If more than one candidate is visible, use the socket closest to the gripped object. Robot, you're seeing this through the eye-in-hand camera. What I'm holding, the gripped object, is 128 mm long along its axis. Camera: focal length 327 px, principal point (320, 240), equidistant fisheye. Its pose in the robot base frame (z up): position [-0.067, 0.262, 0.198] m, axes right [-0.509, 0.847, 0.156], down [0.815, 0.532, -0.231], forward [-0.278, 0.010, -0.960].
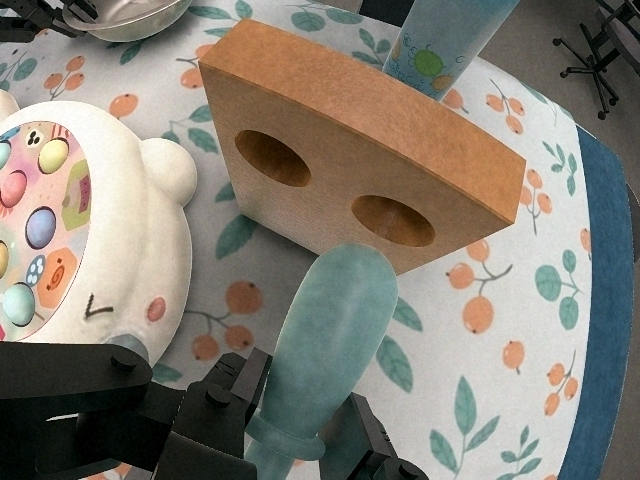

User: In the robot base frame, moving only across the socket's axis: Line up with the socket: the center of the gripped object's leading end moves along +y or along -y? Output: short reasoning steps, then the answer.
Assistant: Move right ≈ 3.4 mm, along [-0.07, 0.98, 0.20]
Move to the far side ≈ 0.2 mm, along [-0.01, 0.20, -0.98]
y: 3.4 × 0.98 + 0.2 × 0.2 = 3.4 mm
So: +y
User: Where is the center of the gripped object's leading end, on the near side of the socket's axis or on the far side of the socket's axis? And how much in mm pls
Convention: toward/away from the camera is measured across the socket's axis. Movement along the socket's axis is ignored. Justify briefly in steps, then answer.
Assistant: Leading end at (369, 249), socket at (392, 223)
Gap along the axis ≈ 12.4 mm
Pushed straight in, it lands at (383, 219)
Its miss has a component of 0.2 px to the near side
Scale that way ≈ 1.17 px/mm
Offset = 0.2 / 1.17 = 0.2 mm
So: 0.2 mm to the near side
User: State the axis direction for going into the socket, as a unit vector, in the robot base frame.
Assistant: [-1.00, -0.07, 0.00]
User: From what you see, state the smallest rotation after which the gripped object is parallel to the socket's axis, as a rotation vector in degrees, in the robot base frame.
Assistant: [0, 4, -1]
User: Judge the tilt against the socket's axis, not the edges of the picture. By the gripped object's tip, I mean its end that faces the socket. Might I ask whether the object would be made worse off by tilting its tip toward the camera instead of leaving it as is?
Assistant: No
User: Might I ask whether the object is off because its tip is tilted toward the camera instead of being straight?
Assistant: No
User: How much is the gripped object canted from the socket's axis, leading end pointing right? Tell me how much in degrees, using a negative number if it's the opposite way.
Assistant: -2
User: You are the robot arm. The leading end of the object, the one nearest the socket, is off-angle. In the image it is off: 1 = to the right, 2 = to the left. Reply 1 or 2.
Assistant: 2
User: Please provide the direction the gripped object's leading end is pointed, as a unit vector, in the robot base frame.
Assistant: [-0.99, -0.08, -0.08]
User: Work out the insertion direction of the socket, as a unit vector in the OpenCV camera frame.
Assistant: [0.45, -0.85, 0.28]
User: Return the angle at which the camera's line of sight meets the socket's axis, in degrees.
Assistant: 66
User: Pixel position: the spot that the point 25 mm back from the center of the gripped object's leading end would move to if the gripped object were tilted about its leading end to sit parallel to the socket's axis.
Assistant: (337, 315)
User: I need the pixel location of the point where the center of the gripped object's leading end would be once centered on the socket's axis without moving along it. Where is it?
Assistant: (378, 253)
